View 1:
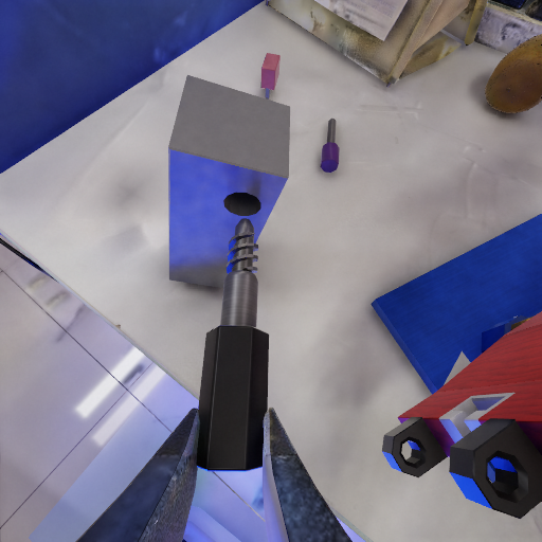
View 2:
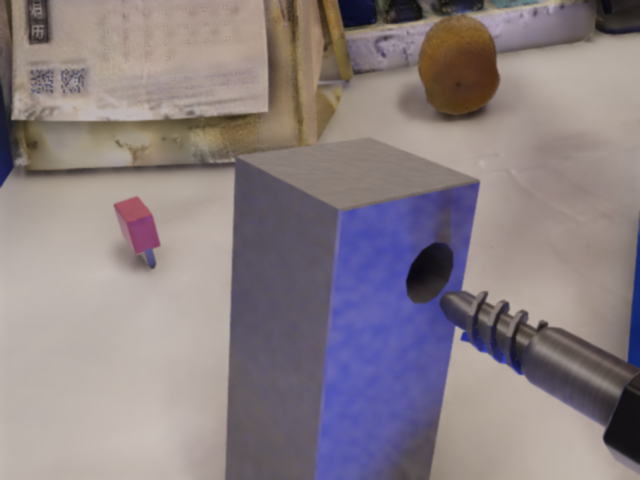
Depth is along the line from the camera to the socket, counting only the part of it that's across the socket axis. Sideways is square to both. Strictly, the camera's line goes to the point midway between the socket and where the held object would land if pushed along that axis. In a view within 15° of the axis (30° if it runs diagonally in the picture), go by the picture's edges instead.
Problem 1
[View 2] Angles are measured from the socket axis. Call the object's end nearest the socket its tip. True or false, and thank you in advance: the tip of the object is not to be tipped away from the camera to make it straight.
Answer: False
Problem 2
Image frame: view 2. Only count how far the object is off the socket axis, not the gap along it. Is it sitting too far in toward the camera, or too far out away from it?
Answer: Too far out away from it
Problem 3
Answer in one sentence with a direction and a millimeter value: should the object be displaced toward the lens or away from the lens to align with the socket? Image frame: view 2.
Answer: It should be displaced 5.5 mm toward the lens.
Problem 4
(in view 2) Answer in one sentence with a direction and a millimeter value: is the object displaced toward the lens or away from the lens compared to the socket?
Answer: It is displaced 5.5 mm away from the lens.
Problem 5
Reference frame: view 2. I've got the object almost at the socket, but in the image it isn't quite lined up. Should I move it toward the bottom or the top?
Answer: top
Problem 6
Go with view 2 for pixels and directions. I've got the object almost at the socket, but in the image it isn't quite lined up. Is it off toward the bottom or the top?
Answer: bottom
